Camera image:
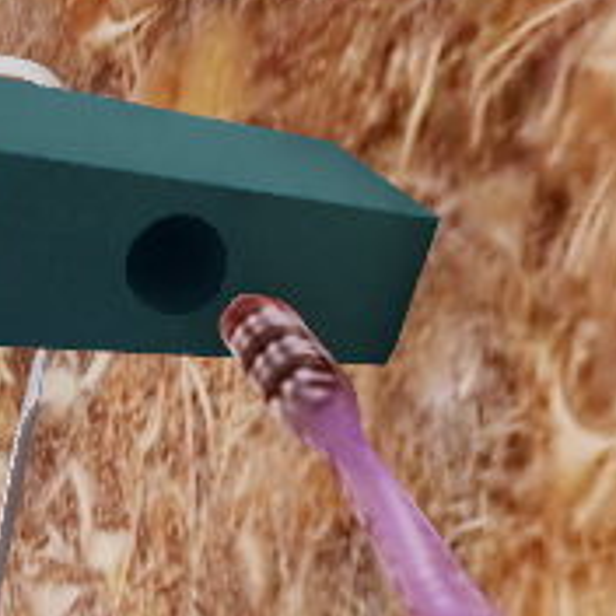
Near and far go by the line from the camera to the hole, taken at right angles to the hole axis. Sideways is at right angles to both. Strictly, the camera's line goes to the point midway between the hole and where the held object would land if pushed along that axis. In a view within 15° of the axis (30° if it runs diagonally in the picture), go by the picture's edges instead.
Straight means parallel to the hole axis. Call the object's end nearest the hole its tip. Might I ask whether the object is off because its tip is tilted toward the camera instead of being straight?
No
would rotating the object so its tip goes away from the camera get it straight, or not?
no
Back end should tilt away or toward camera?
away
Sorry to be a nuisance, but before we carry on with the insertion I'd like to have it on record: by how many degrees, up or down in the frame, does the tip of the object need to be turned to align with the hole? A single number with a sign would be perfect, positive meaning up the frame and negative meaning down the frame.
-9°
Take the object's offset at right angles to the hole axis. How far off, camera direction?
3.6 mm too far from the camera.
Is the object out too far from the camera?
Yes
